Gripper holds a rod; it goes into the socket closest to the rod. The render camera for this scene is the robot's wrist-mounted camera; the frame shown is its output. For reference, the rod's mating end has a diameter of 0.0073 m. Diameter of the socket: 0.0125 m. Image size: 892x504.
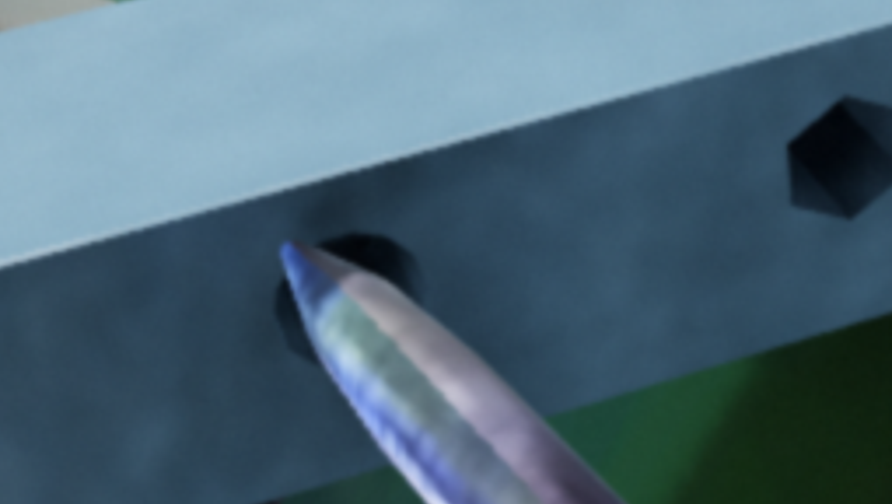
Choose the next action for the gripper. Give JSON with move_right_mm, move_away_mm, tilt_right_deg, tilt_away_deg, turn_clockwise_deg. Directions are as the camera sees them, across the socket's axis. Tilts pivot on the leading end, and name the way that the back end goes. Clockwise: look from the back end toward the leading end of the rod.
{"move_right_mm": 2.7, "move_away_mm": 8.1, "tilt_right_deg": -11, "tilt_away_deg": 3, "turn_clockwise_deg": 0}
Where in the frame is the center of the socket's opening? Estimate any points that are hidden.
(350, 301)
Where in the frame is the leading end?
(292, 251)
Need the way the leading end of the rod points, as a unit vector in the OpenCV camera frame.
[-0.45, -0.33, 0.83]
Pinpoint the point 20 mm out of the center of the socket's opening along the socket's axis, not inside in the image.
(415, 454)
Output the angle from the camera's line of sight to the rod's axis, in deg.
32
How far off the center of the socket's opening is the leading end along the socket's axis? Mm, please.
2 mm
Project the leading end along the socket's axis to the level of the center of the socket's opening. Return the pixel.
(286, 234)
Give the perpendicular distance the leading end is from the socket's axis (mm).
9
